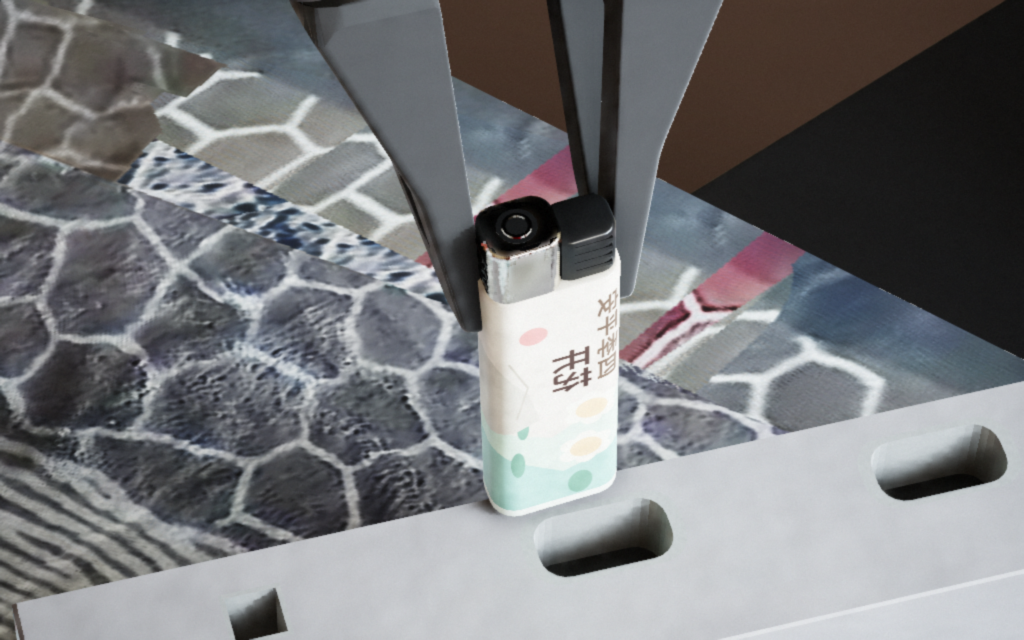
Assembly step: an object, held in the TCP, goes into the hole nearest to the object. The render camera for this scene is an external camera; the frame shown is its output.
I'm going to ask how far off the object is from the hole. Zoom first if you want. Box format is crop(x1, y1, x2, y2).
crop(310, 140, 810, 640)
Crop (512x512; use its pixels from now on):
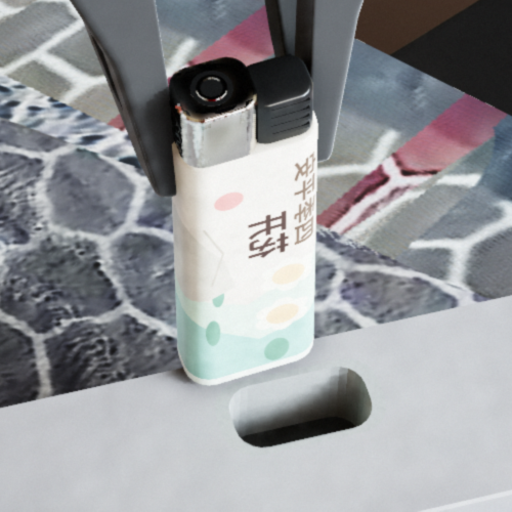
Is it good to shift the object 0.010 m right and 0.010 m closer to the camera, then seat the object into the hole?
Not yet. Swing the object's back end 3° farther from the camera, pivoting on its leading end. Turn it 3° clockwise, as seen from its back end. Then make that move, and push it straight in.
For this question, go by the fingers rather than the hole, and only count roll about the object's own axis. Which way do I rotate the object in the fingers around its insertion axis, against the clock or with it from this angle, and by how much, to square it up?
With the clock, 3°
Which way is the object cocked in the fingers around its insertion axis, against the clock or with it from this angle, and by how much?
Against the clock, 3°
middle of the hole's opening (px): (300, 406)
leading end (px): (245, 346)
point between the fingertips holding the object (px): (236, 164)
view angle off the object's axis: 31°
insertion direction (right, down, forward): [-0.02, 0.60, 0.80]
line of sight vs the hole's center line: 33°
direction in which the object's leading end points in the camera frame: [0.01, 0.55, 0.83]
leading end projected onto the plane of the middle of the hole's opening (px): (245, 352)
